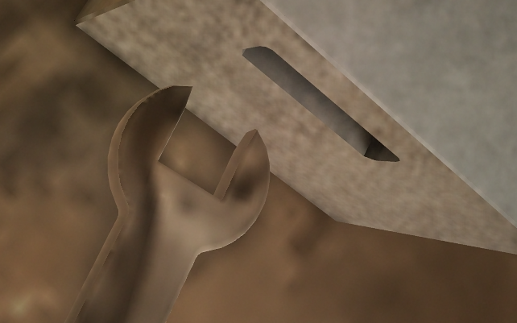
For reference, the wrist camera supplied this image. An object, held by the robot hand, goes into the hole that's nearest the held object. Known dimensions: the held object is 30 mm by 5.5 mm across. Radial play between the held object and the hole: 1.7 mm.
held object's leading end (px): [220, 110]
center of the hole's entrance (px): [322, 107]
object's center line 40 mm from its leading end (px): [124, 313]
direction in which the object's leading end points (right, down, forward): [0.38, -0.82, 0.42]
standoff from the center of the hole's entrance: 4.9 mm
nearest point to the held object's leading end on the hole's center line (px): [309, 132]
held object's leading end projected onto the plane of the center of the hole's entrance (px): [232, 88]
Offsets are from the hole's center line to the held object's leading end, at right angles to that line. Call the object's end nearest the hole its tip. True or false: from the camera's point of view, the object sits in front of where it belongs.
False
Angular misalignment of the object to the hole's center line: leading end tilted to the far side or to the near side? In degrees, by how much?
far side, 9°
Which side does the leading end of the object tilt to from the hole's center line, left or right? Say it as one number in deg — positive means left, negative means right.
5
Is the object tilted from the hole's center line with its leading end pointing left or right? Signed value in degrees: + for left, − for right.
5
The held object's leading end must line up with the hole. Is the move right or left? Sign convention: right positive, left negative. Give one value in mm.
15.3
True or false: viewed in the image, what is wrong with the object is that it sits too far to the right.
False
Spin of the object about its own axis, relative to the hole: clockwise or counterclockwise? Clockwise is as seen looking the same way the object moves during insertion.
counterclockwise
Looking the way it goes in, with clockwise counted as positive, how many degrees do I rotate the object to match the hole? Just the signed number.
+7
